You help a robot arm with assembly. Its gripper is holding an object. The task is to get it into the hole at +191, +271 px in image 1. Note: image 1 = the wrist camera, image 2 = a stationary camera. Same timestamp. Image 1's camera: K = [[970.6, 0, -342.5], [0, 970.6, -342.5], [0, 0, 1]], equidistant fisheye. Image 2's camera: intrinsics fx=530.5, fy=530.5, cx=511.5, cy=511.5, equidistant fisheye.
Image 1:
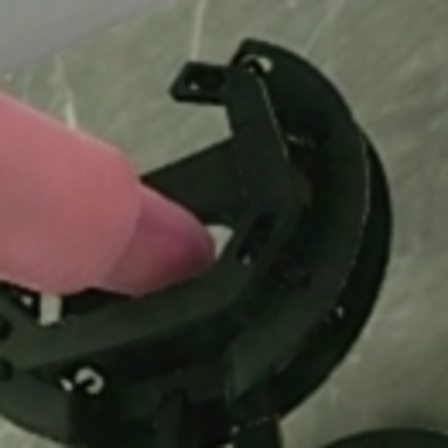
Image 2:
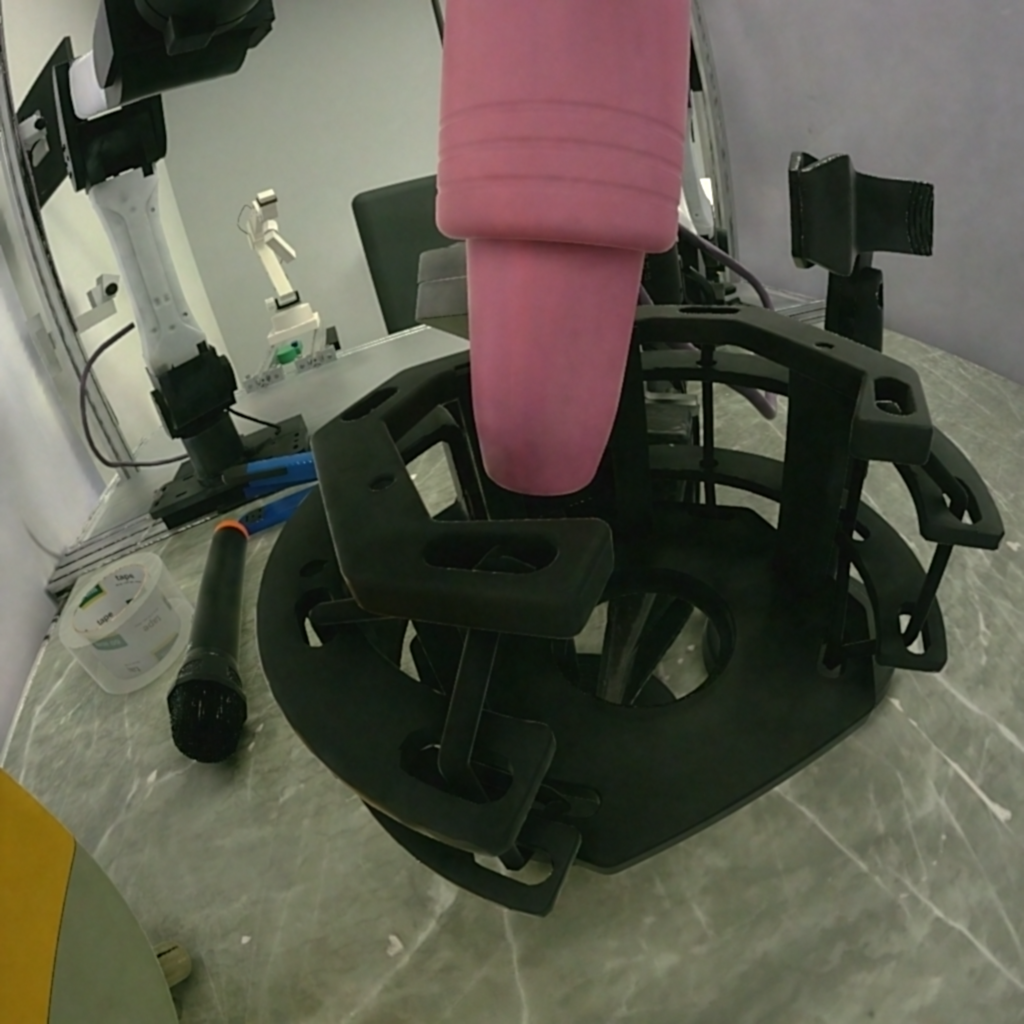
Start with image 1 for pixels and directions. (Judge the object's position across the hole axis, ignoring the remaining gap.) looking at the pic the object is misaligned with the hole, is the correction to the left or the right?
to the left
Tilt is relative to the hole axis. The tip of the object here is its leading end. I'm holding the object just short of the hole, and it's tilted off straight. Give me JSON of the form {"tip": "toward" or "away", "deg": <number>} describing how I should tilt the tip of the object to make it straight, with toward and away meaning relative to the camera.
{"tip": "away", "deg": 6.9}
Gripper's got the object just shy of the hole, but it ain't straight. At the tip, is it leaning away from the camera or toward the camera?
Toward
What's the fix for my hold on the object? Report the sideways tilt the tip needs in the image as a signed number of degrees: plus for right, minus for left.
-14.1°
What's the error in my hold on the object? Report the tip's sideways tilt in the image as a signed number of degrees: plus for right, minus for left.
14.1°
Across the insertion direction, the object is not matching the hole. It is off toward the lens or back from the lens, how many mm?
Toward the lens, 15.6 mm.
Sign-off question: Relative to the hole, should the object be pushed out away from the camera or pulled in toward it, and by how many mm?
Out away from the camera, 15.6 mm
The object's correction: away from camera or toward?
Away from the camera.
